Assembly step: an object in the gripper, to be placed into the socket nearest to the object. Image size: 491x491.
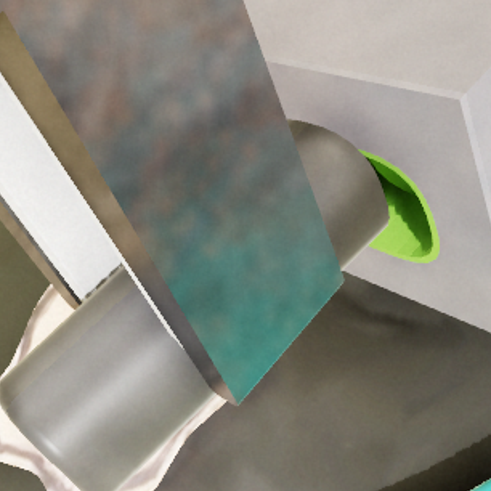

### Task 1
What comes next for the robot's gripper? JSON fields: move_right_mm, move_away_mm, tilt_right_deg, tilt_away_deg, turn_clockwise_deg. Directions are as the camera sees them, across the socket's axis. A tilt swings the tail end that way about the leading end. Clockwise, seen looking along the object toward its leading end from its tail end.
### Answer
{"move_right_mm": 6.2, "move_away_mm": 6.2, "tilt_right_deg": 1, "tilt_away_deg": 1, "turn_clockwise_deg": 0}
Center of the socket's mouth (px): x=368, y=202
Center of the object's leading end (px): x=330, y=173
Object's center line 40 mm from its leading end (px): x=103, y=392
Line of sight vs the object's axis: 61°
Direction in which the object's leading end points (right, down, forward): [0.69, -0.66, 0.29]
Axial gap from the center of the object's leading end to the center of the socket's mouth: 3.8 mm
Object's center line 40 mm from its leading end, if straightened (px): x=108, y=399
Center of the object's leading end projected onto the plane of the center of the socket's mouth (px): x=349, y=153
